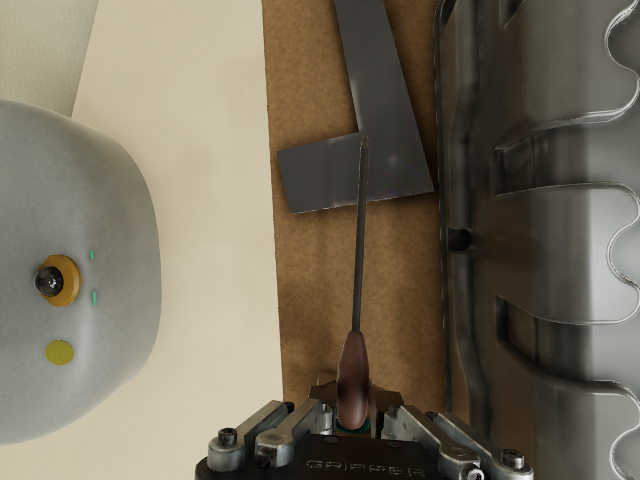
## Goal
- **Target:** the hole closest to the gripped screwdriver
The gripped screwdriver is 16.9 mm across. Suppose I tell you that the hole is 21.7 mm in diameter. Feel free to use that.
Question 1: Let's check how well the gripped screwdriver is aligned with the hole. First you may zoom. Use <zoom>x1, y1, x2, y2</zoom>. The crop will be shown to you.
<zoom>260, 300, 440, 480</zoom>
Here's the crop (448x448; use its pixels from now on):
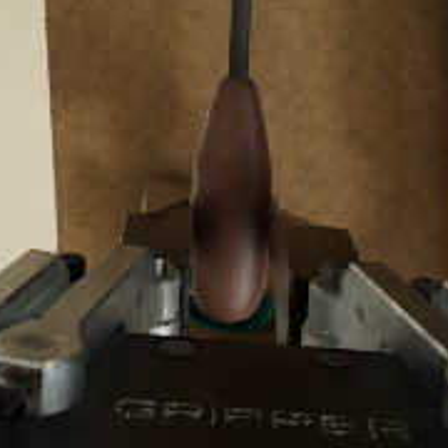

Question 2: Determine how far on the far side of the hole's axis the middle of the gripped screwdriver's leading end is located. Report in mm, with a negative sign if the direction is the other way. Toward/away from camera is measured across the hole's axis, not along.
-6.1

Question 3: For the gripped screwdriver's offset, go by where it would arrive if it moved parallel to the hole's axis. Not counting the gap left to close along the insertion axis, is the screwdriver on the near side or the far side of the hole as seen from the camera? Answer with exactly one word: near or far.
near

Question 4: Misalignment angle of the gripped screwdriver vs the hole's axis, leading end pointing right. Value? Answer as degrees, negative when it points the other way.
5

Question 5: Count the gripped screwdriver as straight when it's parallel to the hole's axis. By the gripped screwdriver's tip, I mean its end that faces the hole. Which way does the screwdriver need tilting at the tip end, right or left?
Left

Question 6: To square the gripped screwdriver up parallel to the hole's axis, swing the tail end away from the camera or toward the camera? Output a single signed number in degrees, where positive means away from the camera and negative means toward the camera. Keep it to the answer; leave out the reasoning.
-1

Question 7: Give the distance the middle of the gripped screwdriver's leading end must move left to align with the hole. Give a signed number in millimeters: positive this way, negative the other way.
0.6
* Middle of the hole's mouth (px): (224, 302)
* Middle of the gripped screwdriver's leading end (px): (225, 310)
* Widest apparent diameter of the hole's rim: 98 px
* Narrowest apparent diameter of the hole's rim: 49 px
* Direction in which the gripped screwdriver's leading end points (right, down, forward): [-0.05, 1.00, 0.05]
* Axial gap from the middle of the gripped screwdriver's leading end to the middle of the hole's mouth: 1.5 mm
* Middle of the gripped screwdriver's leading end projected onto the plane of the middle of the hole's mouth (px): (224, 316)
